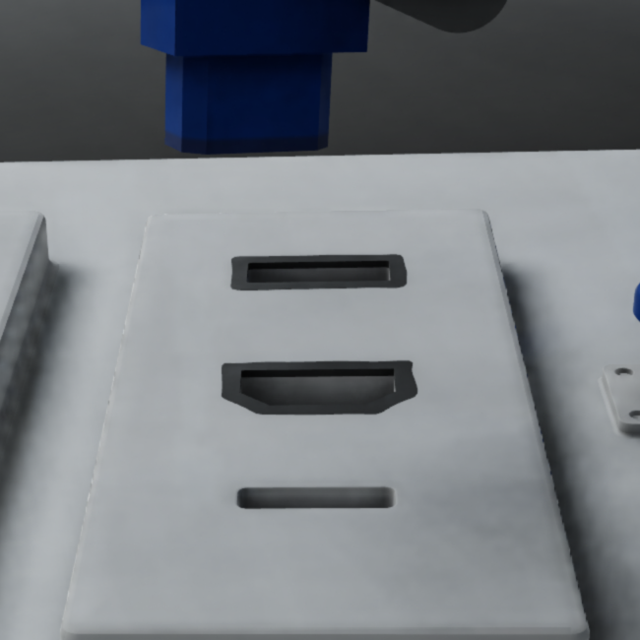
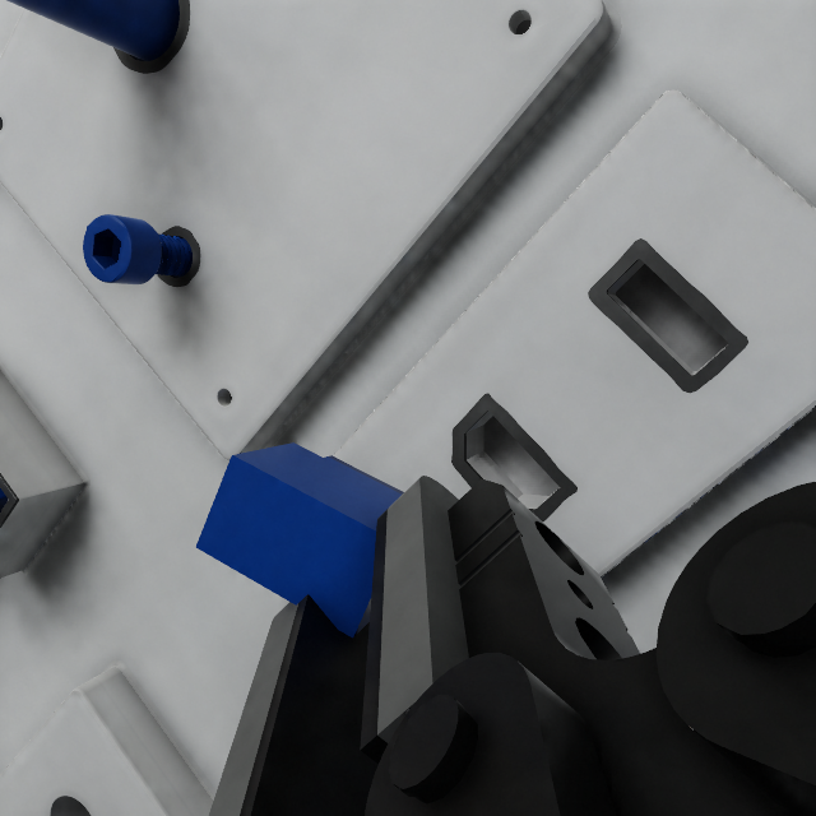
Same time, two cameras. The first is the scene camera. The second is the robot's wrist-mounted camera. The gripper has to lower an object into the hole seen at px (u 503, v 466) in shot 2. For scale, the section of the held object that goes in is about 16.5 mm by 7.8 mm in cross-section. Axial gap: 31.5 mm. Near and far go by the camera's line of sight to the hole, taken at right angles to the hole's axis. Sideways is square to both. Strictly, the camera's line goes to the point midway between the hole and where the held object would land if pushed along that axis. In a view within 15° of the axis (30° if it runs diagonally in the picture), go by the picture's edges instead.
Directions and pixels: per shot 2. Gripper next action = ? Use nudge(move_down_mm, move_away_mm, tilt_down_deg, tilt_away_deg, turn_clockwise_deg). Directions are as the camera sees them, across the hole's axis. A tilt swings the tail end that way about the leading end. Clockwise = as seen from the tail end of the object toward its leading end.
nudge(5.4, -8.9, 0, 9, 22)
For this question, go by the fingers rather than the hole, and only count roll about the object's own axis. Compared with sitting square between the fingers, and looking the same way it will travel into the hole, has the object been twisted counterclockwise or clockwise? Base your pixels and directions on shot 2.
counterclockwise
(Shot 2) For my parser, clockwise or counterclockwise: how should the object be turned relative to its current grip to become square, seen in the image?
clockwise
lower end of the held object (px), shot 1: (249, 146)
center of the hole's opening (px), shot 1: (316, 387)
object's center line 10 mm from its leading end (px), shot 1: (252, 48)
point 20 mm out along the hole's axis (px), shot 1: (317, 225)
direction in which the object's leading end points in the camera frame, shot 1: [-0.01, 0.92, 0.40]
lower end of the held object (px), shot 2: (369, 504)
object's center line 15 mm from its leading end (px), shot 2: (329, 524)
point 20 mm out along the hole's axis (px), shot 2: (465, 491)
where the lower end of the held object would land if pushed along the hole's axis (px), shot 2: (448, 463)
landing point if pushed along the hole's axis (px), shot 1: (253, 415)
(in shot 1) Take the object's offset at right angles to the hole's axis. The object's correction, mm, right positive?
7 mm
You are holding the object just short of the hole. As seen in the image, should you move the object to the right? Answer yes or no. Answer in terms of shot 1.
Yes
